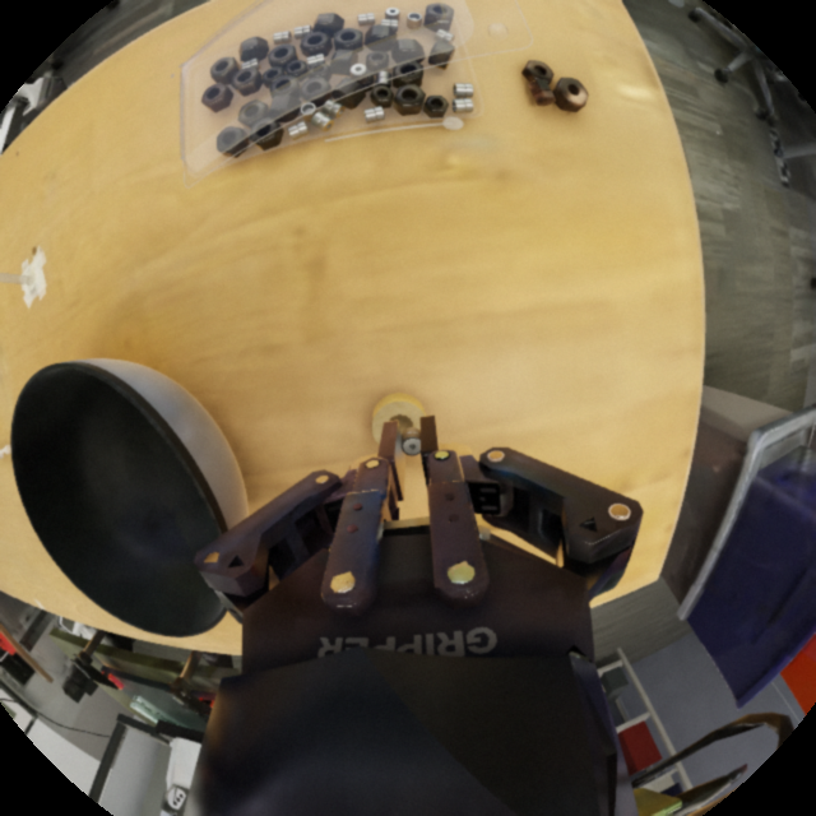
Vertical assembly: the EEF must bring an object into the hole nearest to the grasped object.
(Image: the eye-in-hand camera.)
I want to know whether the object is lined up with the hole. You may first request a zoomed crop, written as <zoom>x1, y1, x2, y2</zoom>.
<zoom>350, 350, 480, 480</zoom>
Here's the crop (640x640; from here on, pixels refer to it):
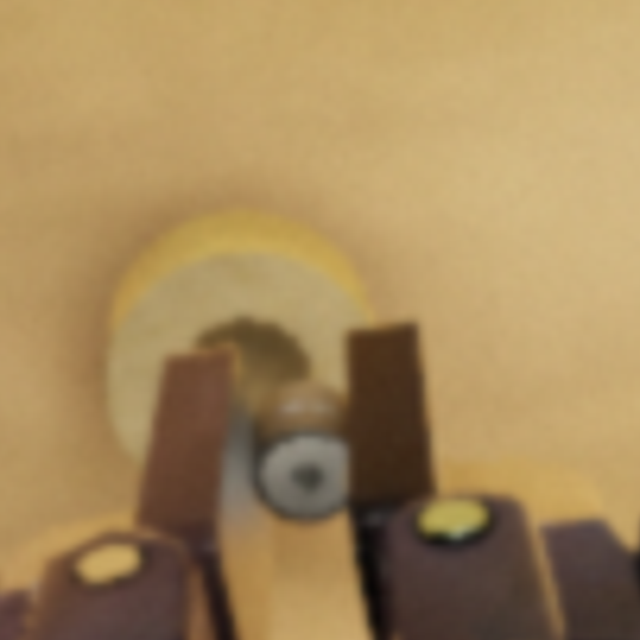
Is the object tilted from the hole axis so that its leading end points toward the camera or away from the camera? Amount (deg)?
Toward, 4°
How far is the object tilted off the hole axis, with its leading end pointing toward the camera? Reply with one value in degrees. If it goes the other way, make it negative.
4
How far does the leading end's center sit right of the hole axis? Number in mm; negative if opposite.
6
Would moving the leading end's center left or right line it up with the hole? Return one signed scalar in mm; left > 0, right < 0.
6
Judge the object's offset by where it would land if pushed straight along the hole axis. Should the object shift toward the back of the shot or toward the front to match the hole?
Toward the back
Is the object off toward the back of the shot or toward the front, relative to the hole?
Toward the front
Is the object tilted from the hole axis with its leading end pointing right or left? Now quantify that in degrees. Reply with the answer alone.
Right, 3°
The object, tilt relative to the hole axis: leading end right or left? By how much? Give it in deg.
Right, 3°
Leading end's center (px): (305, 427)
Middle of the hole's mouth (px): (245, 384)
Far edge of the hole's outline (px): (253, 446)
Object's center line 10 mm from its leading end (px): (307, 476)
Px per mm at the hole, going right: 9.0
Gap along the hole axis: 23 mm
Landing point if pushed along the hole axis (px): (292, 345)
